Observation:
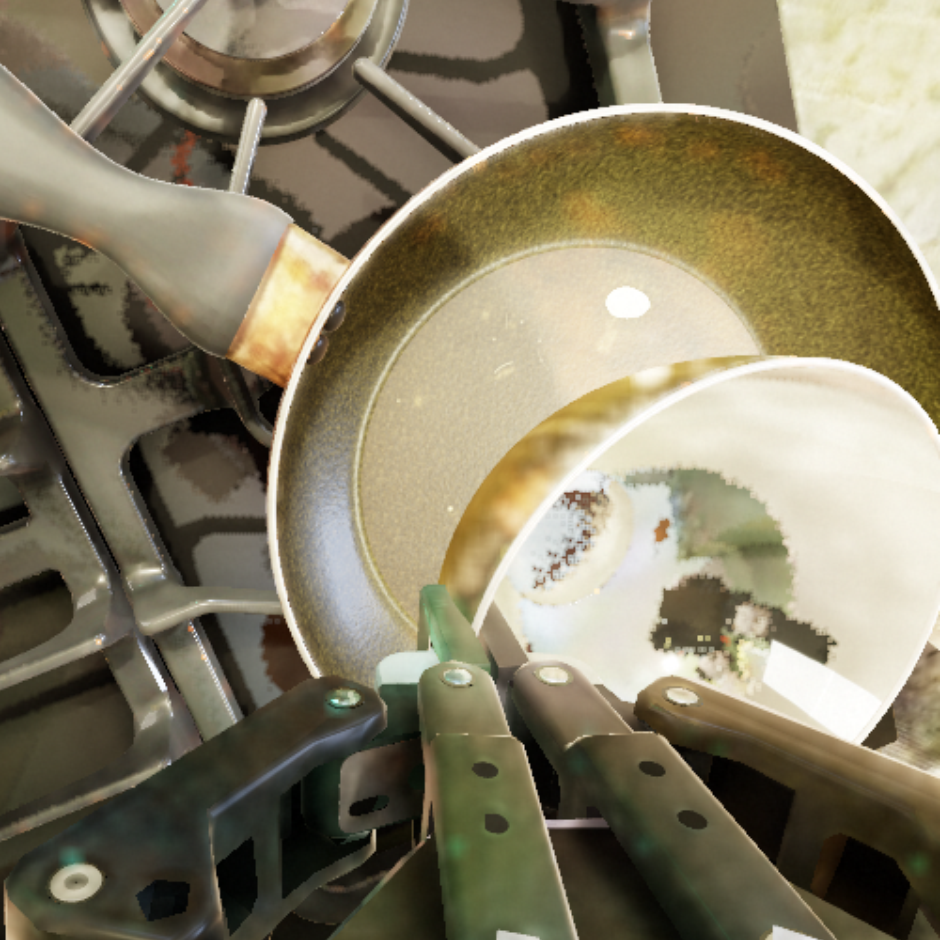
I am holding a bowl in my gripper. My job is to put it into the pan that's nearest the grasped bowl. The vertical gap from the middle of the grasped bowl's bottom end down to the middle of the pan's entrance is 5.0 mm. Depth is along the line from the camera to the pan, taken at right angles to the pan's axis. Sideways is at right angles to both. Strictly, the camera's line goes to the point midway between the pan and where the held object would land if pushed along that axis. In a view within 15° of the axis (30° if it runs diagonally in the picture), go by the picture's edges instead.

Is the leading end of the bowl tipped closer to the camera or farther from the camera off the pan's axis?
Closer
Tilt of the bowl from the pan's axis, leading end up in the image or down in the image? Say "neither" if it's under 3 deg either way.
neither
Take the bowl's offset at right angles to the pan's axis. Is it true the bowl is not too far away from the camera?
Yes
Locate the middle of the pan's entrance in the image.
(627, 502)
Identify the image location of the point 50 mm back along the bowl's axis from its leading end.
(693, 629)
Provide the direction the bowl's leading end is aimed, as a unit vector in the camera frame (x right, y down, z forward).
[-0.30, -0.39, 0.87]
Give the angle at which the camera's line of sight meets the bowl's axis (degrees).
41 deg
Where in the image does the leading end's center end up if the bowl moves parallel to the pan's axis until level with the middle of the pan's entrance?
(561, 534)
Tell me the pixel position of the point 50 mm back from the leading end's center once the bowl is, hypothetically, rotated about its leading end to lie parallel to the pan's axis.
(664, 608)
